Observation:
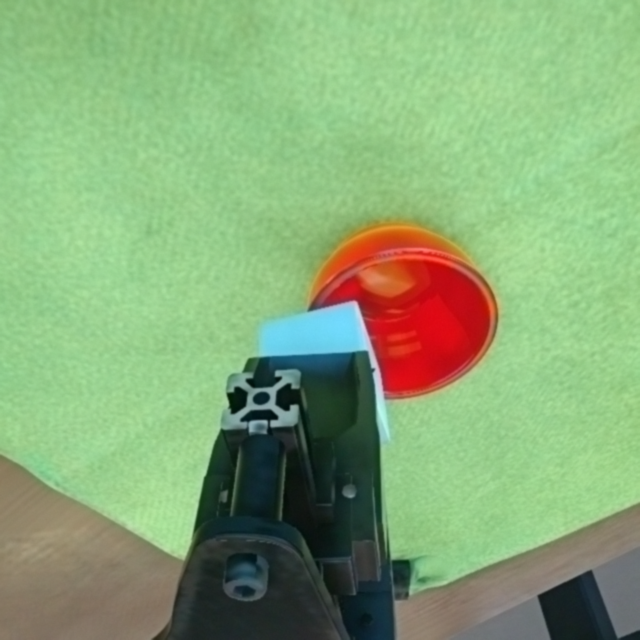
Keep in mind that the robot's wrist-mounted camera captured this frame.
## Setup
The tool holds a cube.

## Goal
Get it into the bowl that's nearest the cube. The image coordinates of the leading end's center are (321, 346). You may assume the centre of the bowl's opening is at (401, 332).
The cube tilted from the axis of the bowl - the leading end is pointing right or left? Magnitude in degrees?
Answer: right, 1 degree
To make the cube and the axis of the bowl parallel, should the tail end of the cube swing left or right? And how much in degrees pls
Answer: right, 1 degree
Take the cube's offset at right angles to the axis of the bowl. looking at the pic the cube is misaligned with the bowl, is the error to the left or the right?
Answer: to the left
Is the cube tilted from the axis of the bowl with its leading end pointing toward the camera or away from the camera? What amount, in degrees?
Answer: toward, 1 degree
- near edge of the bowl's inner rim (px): (393, 262)
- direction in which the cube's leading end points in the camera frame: [-0.05, -0.66, 0.75]
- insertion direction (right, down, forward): [-0.06, -0.65, 0.76]
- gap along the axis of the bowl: 3 mm
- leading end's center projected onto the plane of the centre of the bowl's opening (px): (320, 338)
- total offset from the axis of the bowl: 19 mm
